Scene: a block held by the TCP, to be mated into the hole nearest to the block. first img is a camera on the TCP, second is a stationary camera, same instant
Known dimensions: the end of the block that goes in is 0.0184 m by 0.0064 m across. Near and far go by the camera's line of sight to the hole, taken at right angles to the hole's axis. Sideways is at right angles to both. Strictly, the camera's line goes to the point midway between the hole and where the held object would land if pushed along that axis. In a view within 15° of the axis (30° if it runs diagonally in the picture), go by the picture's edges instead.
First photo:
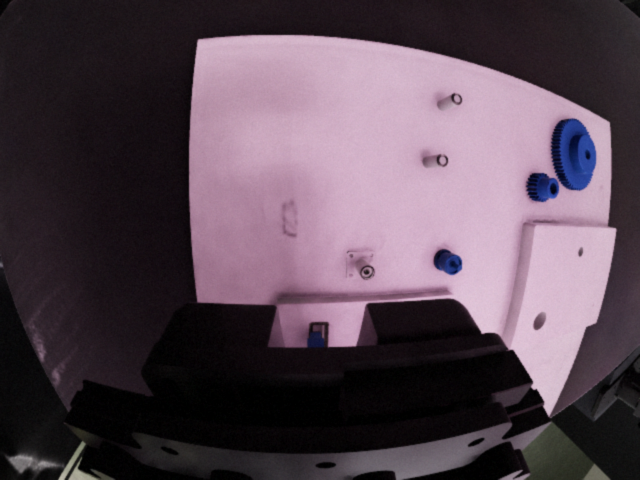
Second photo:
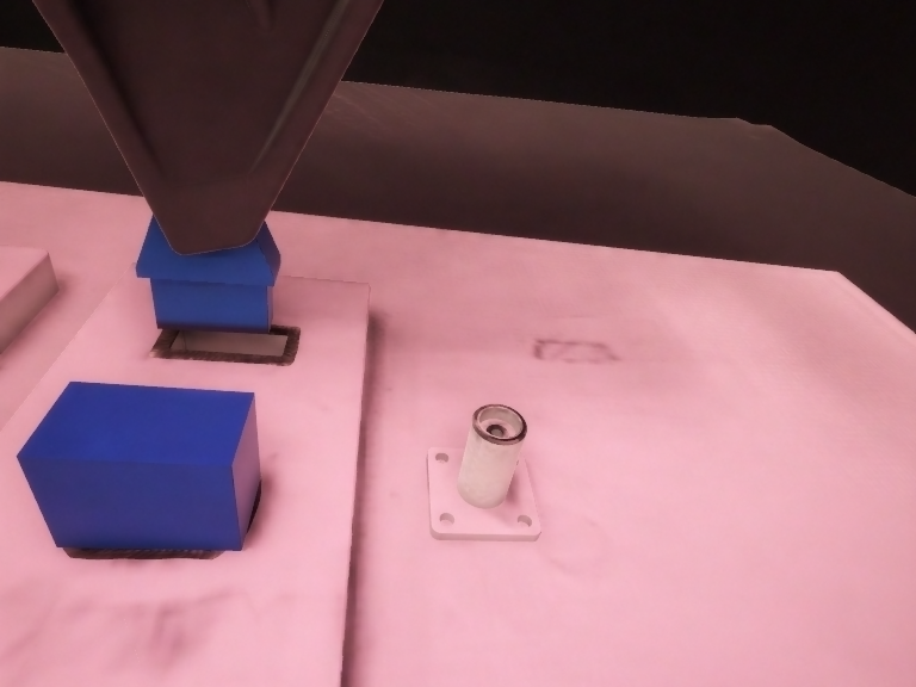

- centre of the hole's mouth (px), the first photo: (318, 338)
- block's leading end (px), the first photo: (315, 344)
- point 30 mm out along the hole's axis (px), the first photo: (324, 366)
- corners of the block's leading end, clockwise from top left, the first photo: (309, 331), (320, 331), (321, 356), (311, 356)
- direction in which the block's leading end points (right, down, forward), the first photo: [-0.03, -0.19, 0.98]
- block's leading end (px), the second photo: (217, 322)
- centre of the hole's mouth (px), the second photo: (230, 340)
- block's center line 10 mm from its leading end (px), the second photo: (213, 272)
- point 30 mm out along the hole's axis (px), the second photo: (214, 180)
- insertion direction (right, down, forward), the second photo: [-0.16, 0.80, 0.58]
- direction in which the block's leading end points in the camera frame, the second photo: [-0.15, 0.85, 0.51]
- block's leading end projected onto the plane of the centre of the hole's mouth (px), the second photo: (219, 333)
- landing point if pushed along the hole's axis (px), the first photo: (315, 342)
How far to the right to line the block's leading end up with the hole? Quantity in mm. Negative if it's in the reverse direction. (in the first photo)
+2
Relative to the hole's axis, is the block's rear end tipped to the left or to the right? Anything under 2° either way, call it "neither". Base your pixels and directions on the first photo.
left
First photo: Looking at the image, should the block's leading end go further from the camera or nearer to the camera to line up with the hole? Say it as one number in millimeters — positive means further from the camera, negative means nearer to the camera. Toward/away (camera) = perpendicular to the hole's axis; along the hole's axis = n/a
-2
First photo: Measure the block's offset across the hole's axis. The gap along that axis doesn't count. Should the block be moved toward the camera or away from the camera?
toward the camera
